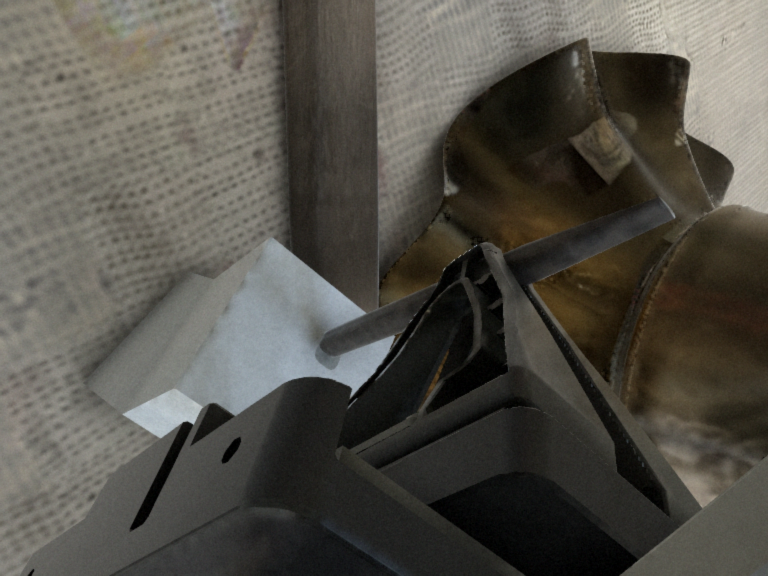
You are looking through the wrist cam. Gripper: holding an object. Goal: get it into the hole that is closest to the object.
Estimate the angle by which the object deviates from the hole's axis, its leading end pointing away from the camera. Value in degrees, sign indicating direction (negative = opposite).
0
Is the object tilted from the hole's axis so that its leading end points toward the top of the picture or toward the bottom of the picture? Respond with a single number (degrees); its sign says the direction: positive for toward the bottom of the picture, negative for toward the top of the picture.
-1
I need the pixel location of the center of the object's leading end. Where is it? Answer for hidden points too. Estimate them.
(329, 344)
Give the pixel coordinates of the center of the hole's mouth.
(328, 354)
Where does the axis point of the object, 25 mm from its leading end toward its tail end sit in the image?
(378, 324)
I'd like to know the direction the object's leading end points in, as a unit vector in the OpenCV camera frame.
[-0.60, 0.28, 0.75]
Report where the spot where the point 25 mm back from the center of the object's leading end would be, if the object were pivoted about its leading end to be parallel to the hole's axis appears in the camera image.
(377, 323)
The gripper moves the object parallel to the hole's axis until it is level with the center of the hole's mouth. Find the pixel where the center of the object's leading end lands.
(324, 346)
